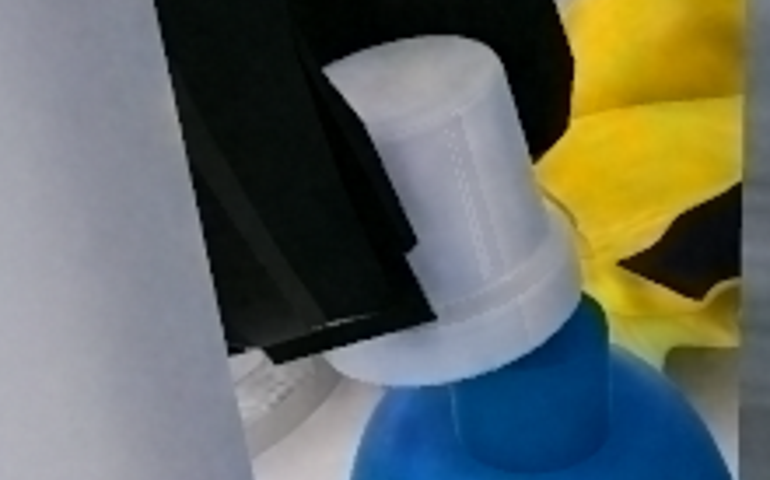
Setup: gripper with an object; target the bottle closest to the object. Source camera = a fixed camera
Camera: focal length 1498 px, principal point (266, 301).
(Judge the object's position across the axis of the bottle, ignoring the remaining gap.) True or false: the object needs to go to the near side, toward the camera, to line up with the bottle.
False

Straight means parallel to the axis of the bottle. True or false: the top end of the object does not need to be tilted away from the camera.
True

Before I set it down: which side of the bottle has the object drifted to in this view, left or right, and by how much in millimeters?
Left, 7.0 millimeters

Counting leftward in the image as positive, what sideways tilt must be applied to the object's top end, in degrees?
-7.8°

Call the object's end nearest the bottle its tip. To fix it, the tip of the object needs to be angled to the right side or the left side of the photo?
It needs to be angled to the left side.

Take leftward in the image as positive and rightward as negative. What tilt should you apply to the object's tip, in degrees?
7.8°
